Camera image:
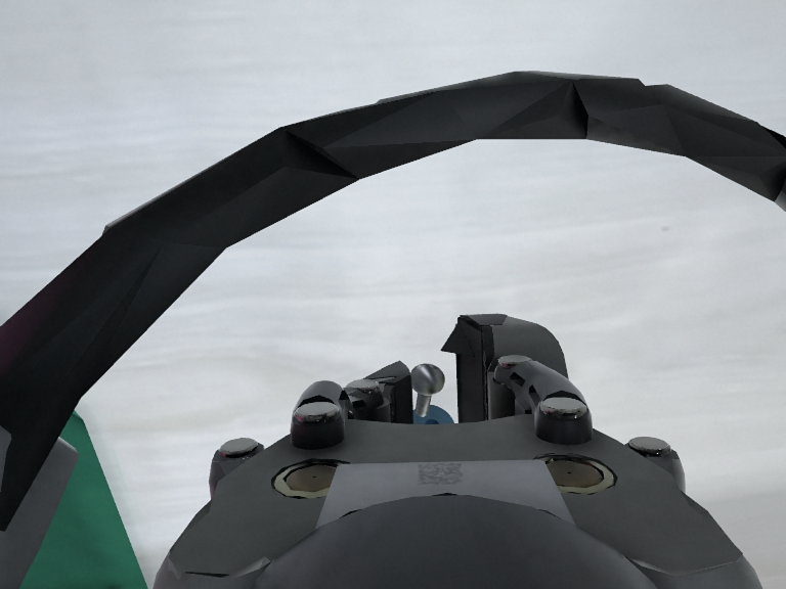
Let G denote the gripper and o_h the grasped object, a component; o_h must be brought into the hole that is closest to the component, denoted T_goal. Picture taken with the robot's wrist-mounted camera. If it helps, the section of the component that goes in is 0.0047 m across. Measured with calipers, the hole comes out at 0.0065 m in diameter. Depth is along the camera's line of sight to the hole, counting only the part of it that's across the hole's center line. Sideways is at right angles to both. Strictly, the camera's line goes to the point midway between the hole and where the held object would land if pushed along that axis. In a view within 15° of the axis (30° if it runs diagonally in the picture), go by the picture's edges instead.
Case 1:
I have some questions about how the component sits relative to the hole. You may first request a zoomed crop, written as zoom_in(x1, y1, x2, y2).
zoom_in(360, 350, 480, 470)
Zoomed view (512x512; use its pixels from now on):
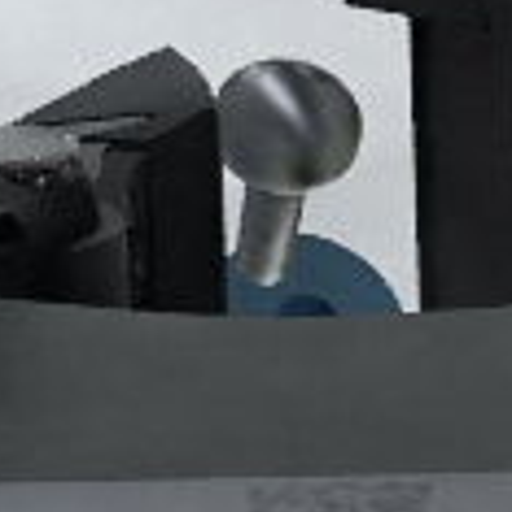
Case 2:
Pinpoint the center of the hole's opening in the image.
(309, 327)
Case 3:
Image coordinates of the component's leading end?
(262, 263)
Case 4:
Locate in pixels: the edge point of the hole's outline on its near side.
(292, 353)
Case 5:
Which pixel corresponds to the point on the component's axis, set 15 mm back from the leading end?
(279, 164)
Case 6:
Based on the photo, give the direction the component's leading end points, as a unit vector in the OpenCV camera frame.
[-0.05, 0.68, 0.74]
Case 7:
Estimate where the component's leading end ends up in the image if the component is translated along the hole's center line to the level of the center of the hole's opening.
(211, 342)
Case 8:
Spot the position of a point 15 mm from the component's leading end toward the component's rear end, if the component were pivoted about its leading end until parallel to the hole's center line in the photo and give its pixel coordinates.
(321, 173)
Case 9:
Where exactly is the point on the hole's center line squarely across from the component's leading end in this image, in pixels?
(366, 249)
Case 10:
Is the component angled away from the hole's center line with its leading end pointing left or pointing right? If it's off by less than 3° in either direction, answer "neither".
Right
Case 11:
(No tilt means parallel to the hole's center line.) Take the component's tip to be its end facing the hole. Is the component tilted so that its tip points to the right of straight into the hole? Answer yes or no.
yes
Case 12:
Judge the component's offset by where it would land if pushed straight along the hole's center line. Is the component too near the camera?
Yes
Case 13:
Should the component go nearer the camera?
No
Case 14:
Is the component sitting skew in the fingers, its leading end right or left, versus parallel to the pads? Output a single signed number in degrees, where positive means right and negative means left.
-7.3
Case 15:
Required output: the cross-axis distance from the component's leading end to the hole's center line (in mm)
9.6
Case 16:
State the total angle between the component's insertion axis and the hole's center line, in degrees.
12.9
